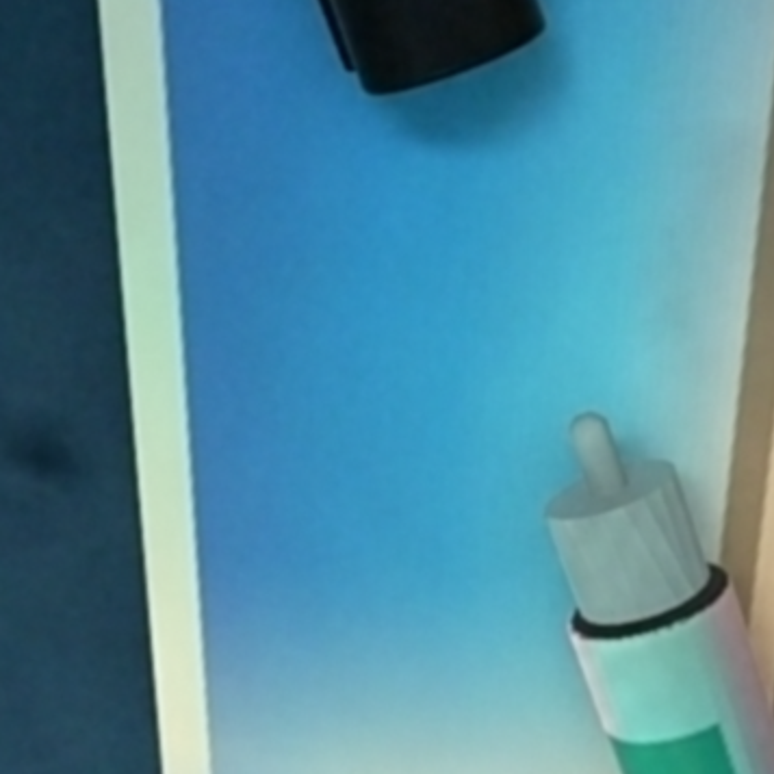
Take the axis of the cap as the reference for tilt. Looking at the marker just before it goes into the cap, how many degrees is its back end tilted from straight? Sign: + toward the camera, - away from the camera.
+4.0°
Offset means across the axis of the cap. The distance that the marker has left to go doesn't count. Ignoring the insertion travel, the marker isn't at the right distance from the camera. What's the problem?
It's too close to the camera.
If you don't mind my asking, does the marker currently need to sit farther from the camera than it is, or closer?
farther
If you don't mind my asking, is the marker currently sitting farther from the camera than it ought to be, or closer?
closer
